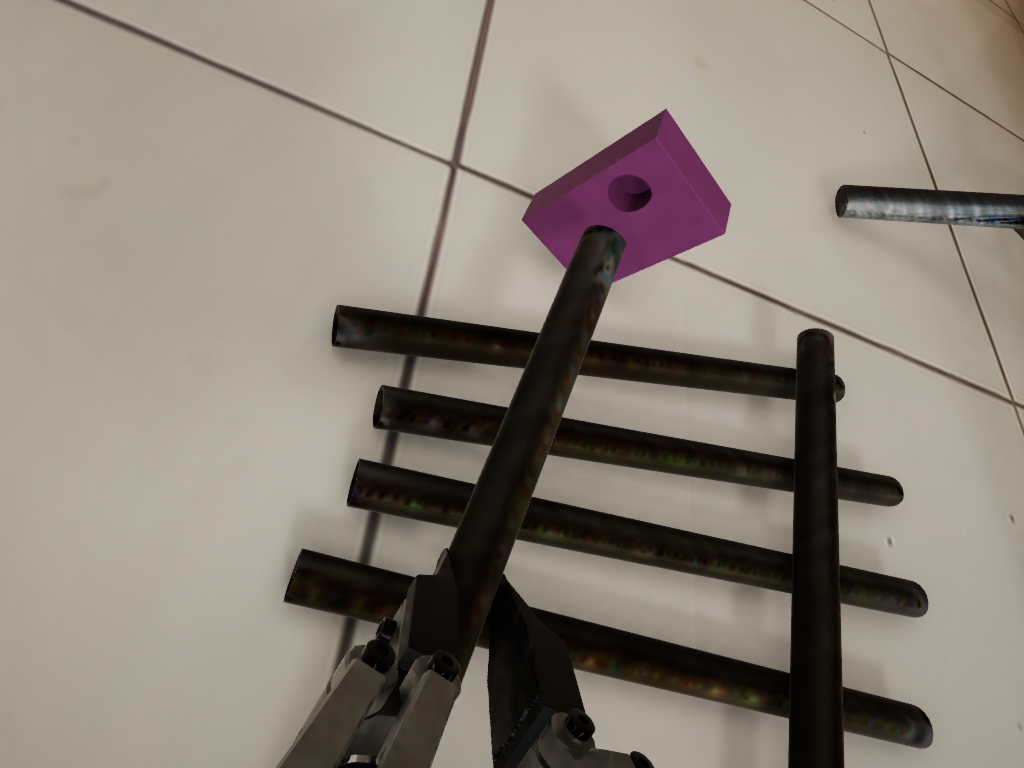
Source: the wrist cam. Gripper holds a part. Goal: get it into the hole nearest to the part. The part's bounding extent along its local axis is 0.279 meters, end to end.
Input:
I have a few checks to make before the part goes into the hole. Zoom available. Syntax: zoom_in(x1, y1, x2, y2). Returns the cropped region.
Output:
zoom_in(460, 90, 750, 380)
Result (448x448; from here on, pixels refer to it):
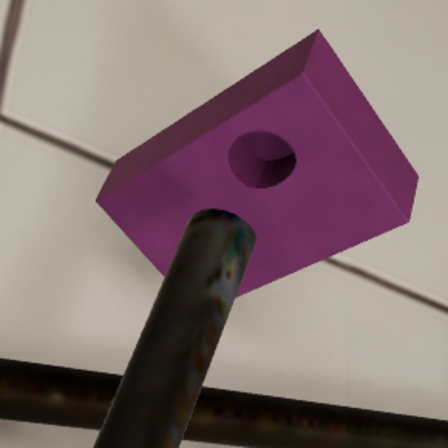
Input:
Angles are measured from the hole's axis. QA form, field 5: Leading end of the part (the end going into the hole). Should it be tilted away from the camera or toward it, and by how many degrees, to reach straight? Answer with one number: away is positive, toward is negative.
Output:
8°
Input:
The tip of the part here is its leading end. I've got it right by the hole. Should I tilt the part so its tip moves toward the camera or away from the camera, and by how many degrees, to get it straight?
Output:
Tip away from the camera, 8°
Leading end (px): (221, 235)
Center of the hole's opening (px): (261, 160)
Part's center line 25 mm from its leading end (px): (192, 308)
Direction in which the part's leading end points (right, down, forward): [0.36, -0.83, 0.43]
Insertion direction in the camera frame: [0.33, -0.77, 0.55]
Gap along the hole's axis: 34.7 mm
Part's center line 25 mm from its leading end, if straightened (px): (196, 300)
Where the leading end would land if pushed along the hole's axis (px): (252, 156)
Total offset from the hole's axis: 3.0 mm
